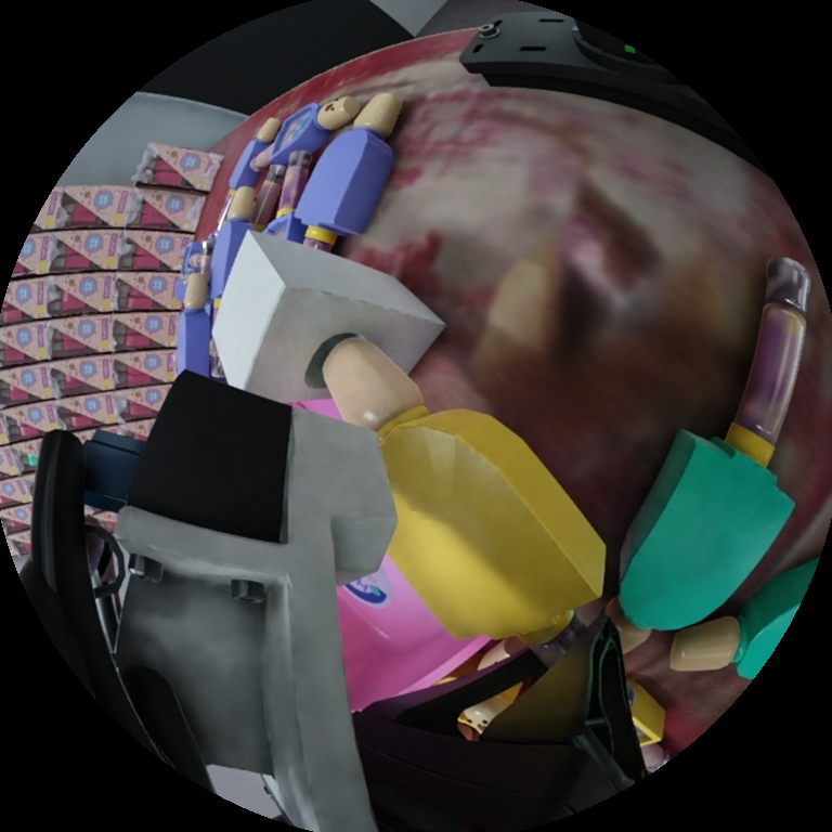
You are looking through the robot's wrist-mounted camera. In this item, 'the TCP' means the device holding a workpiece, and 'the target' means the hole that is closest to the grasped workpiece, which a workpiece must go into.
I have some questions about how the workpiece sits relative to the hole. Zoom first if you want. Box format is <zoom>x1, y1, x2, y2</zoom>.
<zoom>210, 250, 600, 640</zoom>
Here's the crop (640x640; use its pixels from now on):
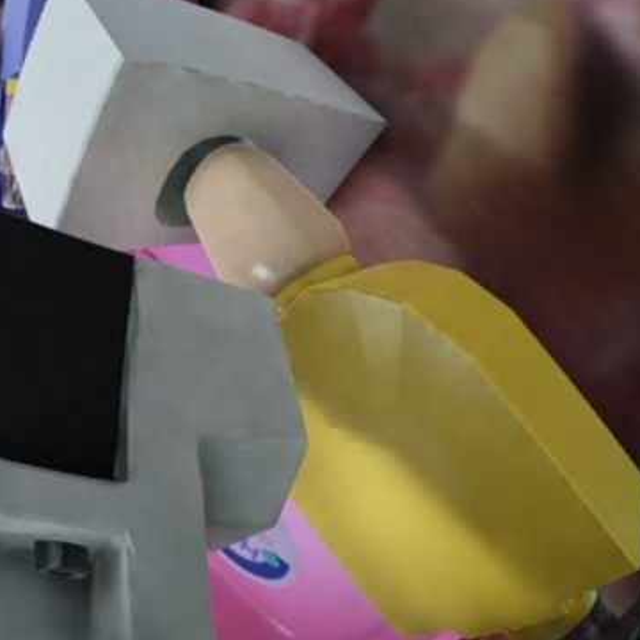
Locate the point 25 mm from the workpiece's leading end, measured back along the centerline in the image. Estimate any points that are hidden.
(277, 253)
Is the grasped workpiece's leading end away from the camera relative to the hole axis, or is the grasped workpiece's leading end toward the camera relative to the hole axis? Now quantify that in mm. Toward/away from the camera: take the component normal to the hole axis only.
2.3 mm toward
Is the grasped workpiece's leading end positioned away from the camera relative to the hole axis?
no
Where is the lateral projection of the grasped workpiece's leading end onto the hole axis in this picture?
(208, 186)
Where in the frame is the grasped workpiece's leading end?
(218, 171)
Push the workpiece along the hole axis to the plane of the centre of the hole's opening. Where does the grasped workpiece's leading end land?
(216, 169)
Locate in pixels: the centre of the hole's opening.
(206, 183)
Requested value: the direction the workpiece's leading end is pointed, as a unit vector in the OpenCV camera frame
[-0.59, -0.77, 0.25]
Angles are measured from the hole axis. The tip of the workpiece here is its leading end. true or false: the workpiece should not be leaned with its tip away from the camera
false
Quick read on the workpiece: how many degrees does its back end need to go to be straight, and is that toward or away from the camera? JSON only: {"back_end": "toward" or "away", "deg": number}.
{"back_end": "toward", "deg": 4}
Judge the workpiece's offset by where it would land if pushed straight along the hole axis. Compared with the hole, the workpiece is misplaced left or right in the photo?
Right
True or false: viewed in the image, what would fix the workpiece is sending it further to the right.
False
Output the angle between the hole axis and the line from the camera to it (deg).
54
